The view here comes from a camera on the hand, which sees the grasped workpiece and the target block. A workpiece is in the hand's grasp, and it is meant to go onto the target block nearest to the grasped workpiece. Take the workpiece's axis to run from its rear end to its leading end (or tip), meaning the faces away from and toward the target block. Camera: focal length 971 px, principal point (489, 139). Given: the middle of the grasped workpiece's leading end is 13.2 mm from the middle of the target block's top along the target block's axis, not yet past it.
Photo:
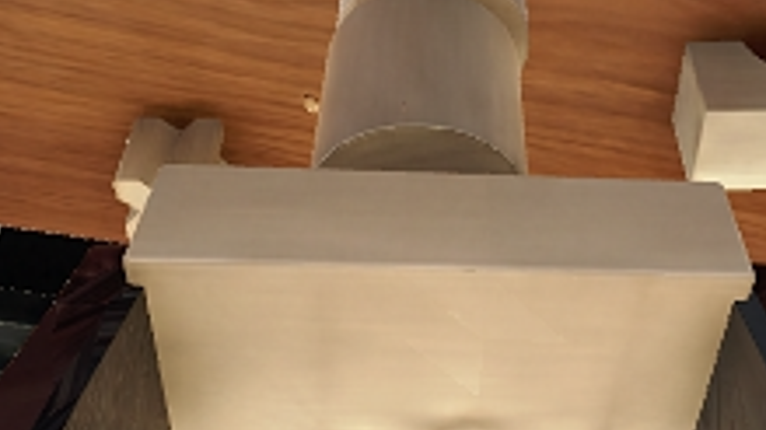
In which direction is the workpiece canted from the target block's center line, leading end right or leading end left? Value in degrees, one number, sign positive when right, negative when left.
0.1
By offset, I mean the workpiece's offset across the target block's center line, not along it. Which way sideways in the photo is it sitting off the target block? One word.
right
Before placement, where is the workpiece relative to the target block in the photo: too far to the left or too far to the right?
It's too far to the right.
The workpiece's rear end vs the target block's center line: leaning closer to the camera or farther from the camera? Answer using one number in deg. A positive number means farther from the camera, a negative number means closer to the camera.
-6.4
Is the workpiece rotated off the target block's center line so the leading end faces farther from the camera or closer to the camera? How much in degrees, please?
Farther, 6.4°
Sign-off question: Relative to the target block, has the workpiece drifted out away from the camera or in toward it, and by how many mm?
In toward the camera, 4.4 mm
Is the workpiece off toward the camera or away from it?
toward
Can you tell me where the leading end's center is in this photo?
(441, 266)
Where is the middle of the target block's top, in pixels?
(419, 208)
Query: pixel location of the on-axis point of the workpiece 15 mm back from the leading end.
(441, 368)
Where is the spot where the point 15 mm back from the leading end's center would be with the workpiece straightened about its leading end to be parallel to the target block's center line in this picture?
(440, 378)
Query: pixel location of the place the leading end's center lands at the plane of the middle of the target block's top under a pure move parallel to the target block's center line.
(442, 184)
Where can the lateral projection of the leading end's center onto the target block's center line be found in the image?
(417, 290)
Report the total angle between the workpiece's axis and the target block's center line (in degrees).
6.4°
